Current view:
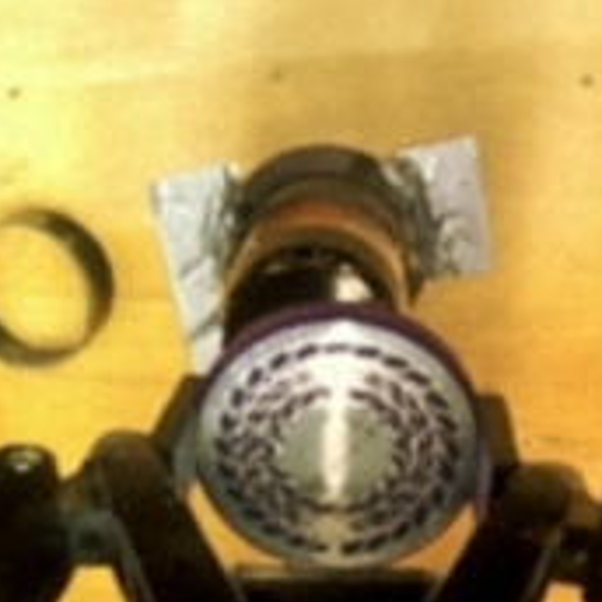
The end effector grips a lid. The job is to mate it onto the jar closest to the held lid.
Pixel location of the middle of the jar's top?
(308, 348)
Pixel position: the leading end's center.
(337, 437)
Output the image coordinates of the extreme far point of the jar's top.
(300, 426)
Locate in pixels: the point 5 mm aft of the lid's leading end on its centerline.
(337, 447)
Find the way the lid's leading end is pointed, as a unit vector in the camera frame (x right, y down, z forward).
[-0.01, -0.28, 0.96]
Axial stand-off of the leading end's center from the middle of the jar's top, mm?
Hard to tell at this size: probably 79 to 106 mm. A closer look would settle it.
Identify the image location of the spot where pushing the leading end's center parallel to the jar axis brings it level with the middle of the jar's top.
(343, 314)
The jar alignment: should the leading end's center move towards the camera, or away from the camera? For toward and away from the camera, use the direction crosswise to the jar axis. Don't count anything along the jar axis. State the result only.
away
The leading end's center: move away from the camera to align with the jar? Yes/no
yes
